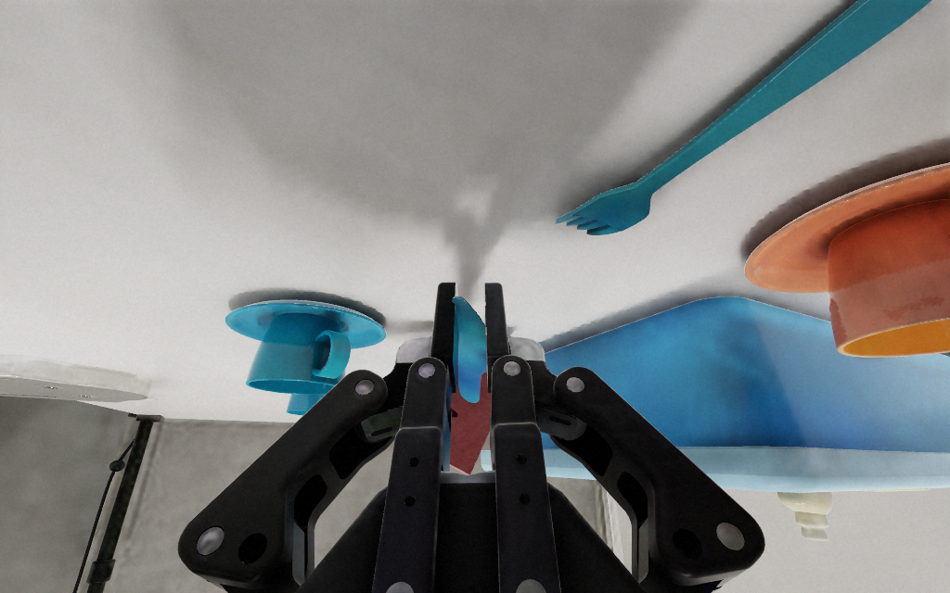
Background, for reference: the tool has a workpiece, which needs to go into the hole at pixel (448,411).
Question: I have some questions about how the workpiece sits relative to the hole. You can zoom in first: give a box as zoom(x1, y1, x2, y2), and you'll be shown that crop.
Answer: zoom(410, 350, 510, 450)
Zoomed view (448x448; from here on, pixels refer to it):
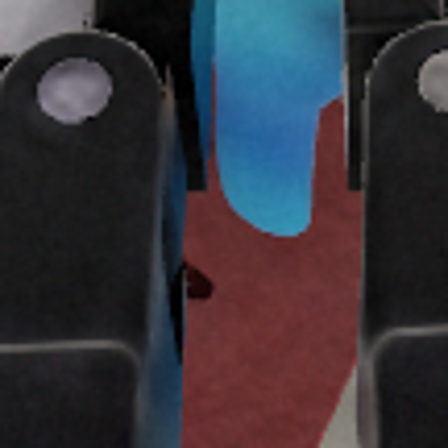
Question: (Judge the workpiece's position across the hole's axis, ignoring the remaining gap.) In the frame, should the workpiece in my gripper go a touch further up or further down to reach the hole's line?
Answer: down
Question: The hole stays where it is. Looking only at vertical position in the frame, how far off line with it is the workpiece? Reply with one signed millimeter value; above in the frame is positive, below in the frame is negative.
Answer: +2.9 mm
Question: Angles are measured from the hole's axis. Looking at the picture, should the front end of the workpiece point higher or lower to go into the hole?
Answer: higher
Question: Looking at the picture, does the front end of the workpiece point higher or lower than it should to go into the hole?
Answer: lower
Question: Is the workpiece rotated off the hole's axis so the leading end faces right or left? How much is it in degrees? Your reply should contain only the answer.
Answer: right, 8°
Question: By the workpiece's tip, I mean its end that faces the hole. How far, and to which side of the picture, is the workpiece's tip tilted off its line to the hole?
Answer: 8° to the right
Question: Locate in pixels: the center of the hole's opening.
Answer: [171, 272]
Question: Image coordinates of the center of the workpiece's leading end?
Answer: [266, 223]
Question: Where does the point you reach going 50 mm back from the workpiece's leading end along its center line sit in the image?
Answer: [267, 63]
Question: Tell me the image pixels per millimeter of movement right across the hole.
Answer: 7.2
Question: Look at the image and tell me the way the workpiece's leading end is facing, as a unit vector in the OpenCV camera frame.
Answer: [-0.01, 0.54, 0.84]
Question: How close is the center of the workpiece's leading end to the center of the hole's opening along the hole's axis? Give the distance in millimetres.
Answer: Can't tell exactly when looking along the axis: roughly 17 to 45 mm. A side view would help.
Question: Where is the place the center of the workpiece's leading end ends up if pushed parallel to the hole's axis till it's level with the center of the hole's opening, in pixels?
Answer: [235, 252]
